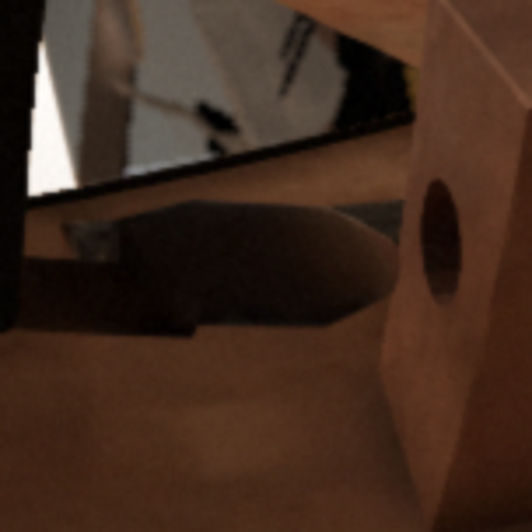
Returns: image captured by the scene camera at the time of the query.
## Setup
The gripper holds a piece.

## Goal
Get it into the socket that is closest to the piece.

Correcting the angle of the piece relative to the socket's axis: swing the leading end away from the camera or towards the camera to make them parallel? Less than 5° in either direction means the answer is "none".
Towards
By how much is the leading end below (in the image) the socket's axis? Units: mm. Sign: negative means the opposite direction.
3
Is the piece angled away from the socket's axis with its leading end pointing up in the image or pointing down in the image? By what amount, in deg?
4° down
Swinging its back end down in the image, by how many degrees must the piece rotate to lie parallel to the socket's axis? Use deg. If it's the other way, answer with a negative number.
4
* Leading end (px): (386, 267)
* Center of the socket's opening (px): (439, 243)
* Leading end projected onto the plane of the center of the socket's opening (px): (438, 263)
